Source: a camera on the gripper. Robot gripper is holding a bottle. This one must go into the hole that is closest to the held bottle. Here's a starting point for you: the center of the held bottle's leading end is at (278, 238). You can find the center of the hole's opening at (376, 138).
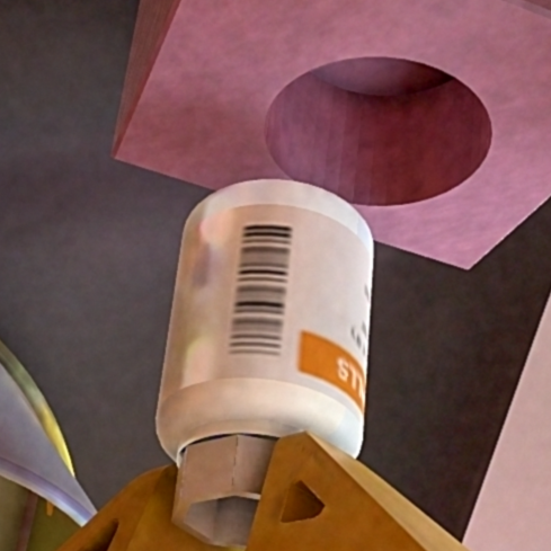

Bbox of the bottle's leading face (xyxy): [184, 174, 373, 292]
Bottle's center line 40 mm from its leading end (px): (250, 508)
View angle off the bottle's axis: 53°
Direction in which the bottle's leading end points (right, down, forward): [0.11, -0.91, 0.41]
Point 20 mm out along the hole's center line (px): (364, 263)
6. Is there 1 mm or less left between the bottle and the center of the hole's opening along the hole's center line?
No
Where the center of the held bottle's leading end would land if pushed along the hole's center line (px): (289, 144)
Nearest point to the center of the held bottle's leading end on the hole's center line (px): (367, 233)
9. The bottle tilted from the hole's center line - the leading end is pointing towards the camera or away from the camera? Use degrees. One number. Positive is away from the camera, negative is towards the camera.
4
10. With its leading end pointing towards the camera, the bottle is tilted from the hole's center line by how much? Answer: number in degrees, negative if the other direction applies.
-4
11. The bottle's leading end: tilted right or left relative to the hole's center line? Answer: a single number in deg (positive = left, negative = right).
1
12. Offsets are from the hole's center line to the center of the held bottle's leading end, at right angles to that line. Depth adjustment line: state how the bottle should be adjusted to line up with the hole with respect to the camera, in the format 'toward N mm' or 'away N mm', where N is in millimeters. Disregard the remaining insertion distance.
toward 2.9 mm
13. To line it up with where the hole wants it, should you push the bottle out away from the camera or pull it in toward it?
Pull in
